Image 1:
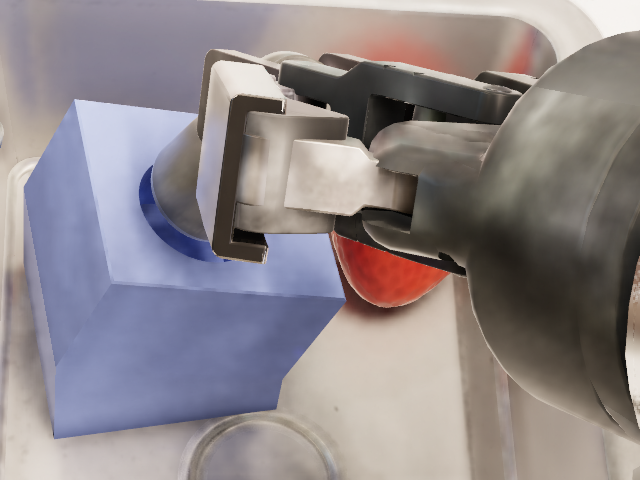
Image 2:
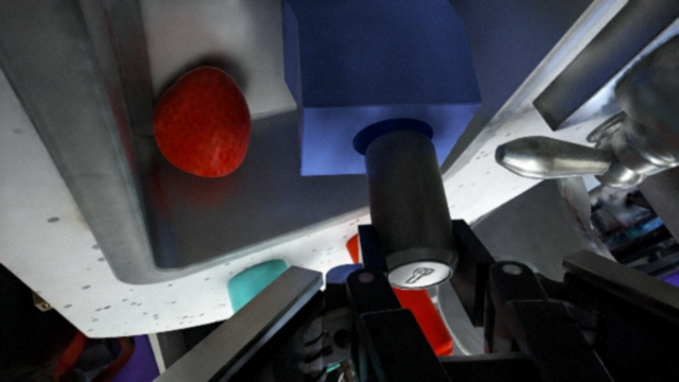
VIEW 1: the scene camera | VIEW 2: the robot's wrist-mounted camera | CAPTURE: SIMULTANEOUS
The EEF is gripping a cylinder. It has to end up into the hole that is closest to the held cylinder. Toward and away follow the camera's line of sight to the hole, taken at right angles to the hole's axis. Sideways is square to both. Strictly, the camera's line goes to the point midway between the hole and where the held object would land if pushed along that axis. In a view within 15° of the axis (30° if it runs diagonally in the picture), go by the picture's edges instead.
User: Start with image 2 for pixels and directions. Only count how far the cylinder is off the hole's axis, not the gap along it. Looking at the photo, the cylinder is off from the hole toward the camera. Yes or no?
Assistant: No

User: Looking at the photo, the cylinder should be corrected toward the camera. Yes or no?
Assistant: Yes

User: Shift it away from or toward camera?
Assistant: Toward

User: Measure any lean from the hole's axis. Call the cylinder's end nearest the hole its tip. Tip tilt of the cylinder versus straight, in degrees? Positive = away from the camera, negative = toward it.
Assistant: +12°

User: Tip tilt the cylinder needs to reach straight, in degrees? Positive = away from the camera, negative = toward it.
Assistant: -12°

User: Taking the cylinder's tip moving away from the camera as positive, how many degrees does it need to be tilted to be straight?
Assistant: -12°

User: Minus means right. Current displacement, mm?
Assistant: -2 mm
